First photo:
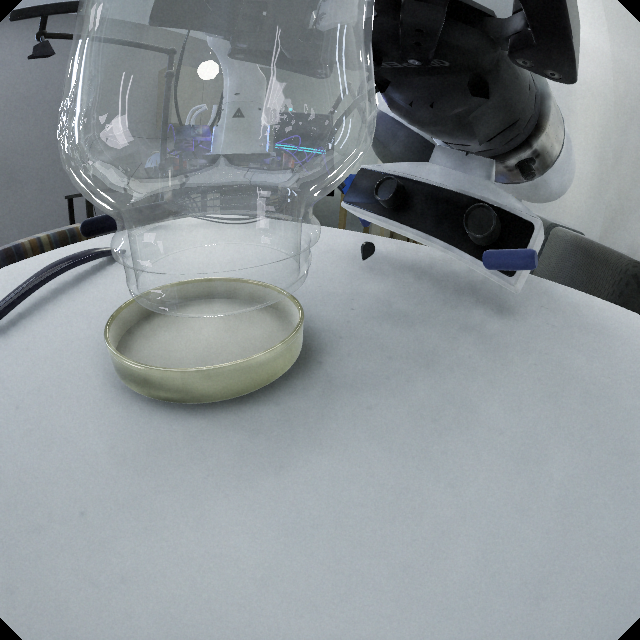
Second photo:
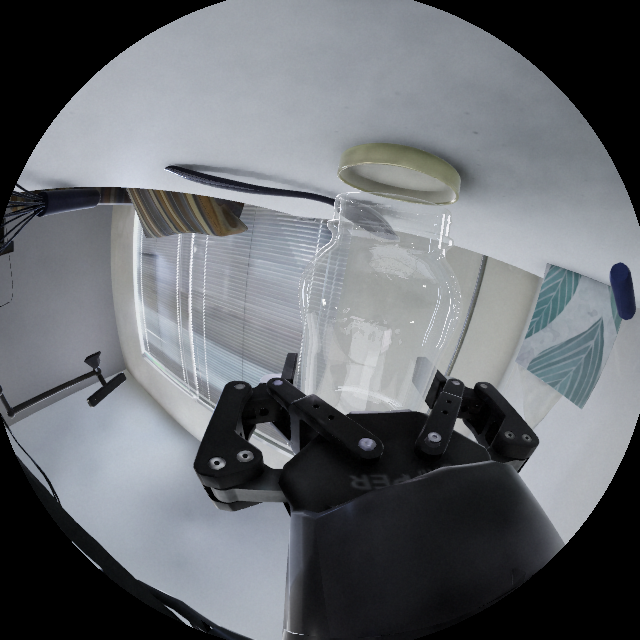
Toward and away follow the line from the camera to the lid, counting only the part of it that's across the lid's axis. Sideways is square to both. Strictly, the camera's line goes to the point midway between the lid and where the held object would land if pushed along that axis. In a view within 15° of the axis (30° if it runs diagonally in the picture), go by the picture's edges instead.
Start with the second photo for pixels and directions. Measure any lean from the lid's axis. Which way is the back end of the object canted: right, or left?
It's canted right.
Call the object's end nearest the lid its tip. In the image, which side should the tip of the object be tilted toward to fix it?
Right
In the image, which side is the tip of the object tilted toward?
Left
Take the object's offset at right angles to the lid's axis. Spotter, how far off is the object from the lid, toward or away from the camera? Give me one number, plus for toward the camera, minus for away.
+8 mm
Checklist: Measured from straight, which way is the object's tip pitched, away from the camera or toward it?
The tip is pitched 4° toward the camera.
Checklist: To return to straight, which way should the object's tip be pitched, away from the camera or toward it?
The tip should be pitched 4° away from the camera.
